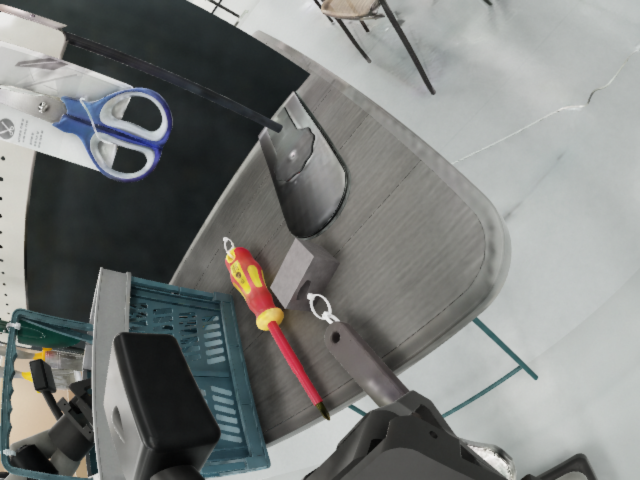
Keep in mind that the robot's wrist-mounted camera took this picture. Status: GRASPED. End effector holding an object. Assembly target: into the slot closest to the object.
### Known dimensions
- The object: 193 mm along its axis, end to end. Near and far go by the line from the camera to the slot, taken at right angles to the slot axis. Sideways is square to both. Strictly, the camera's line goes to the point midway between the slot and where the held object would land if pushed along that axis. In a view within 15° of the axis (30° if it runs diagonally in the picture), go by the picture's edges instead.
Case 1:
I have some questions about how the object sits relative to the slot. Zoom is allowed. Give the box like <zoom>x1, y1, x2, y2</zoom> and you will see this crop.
<zoom>270, 250, 370, 350</zoom>
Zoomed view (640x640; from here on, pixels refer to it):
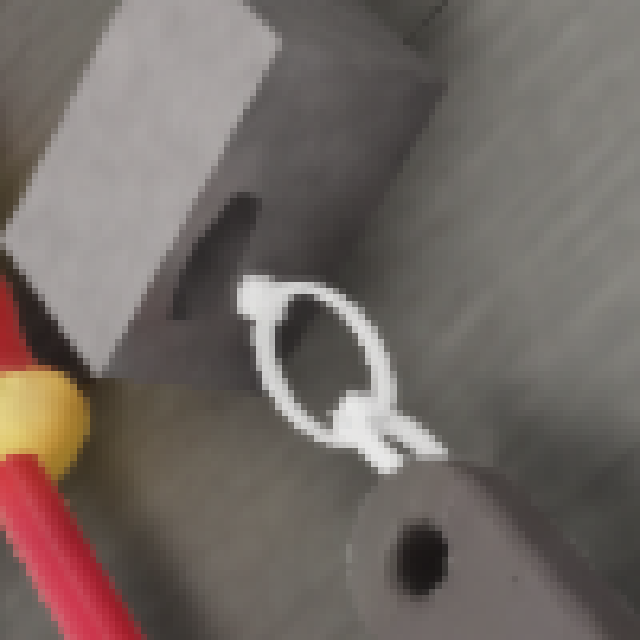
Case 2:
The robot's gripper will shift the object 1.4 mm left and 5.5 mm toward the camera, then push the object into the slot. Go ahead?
Yes. It's already straight, so go ahead.
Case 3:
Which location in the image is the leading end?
(249, 281)
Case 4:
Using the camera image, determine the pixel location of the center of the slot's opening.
(214, 258)
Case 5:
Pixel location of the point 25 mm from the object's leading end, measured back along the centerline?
(361, 408)
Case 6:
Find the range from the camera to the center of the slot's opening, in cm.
23.5 cm
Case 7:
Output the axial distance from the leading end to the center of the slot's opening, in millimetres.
1.3 mm
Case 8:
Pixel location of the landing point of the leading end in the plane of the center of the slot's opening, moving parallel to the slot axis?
(243, 275)
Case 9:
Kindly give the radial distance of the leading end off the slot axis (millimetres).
5.7 mm
